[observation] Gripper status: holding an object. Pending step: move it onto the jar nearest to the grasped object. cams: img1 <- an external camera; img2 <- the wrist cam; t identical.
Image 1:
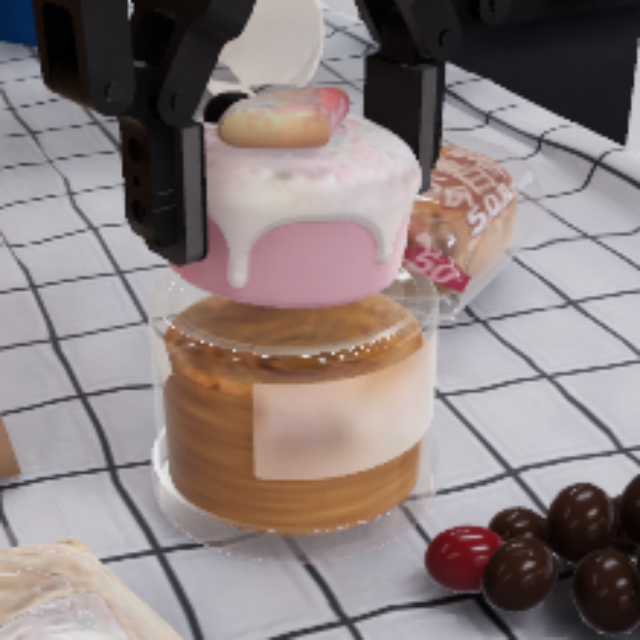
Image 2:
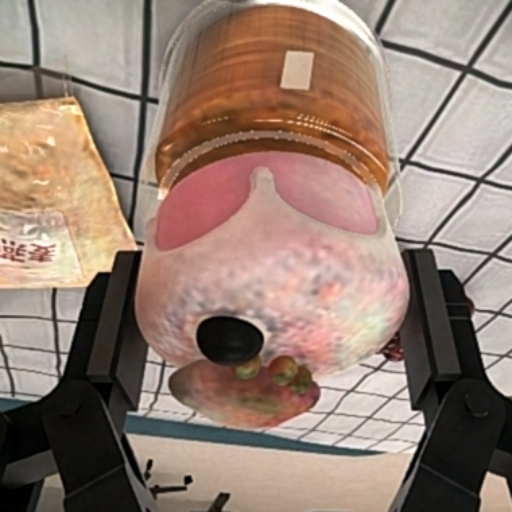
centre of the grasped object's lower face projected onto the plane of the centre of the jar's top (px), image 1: x=283, y=285
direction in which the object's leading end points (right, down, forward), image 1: [-0.02, 0.88, 0.48]
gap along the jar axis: 6.5 mm
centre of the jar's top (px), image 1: x=291, y=291

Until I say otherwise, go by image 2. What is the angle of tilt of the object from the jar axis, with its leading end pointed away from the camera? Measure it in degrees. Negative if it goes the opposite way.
-1
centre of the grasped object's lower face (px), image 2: x=271, y=226
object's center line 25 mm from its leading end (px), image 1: x=289, y=179
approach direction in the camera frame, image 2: [0.03, -0.80, 0.61]

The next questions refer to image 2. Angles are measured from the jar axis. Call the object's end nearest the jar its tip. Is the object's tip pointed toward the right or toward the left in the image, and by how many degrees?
Toward the left, 6°

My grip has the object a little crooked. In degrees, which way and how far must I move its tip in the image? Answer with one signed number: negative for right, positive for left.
-6°
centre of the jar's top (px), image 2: x=270, y=219
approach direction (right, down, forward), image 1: [0.07, 0.86, 0.51]
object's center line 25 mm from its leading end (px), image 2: x=277, y=299

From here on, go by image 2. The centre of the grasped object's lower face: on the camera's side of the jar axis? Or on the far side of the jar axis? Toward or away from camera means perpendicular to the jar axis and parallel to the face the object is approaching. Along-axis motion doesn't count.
camera's side

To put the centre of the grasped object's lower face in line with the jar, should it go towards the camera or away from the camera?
away
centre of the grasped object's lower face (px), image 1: x=282, y=264
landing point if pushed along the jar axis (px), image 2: x=271, y=210
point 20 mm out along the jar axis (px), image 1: x=290, y=225

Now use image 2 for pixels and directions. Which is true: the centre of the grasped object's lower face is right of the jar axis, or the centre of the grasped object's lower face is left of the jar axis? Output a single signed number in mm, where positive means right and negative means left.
0.3
